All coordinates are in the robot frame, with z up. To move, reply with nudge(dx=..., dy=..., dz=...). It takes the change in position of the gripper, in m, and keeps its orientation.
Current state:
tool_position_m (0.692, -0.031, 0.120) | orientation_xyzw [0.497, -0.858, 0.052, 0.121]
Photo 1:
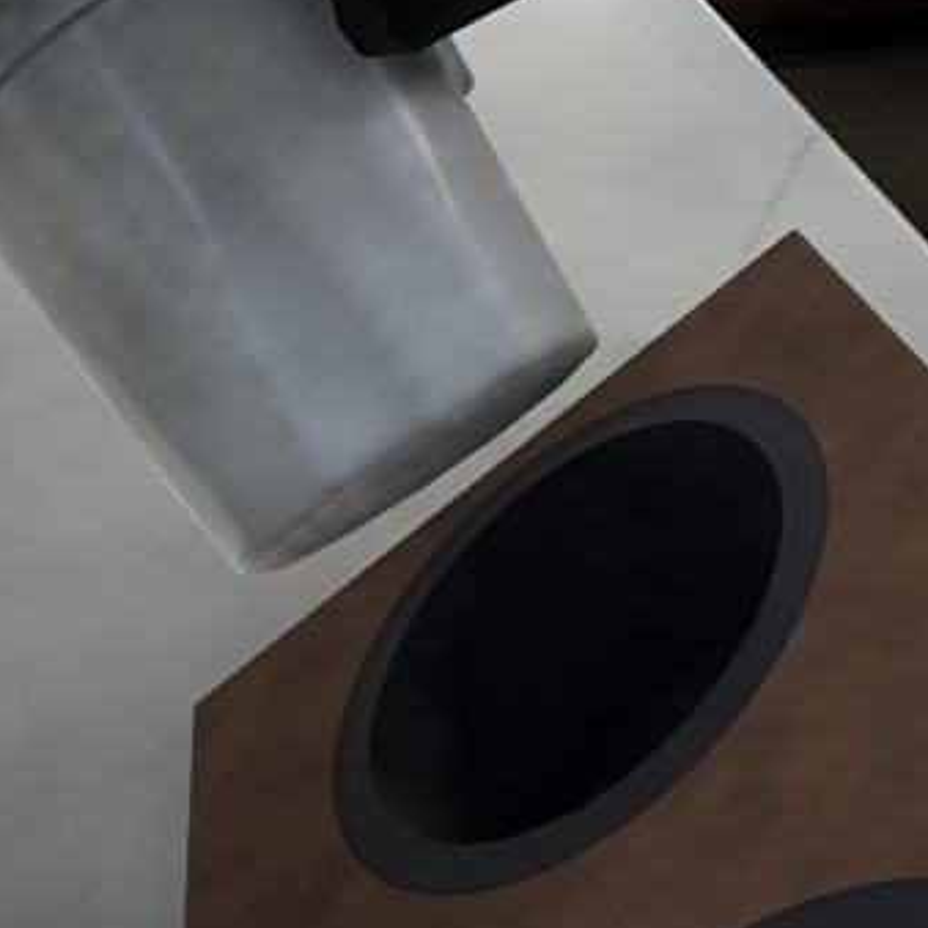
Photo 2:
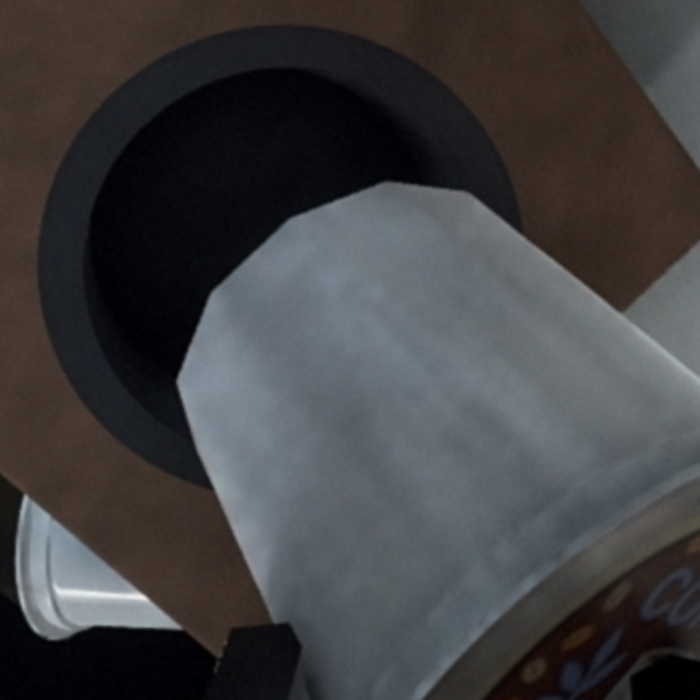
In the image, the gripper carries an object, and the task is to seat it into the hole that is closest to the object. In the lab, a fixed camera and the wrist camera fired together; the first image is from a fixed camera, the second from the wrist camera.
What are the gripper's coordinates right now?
(0.692, -0.031, 0.120)

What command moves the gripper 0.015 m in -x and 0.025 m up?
nudge(dx=-0.015, dy=0.000, dz=0.025)
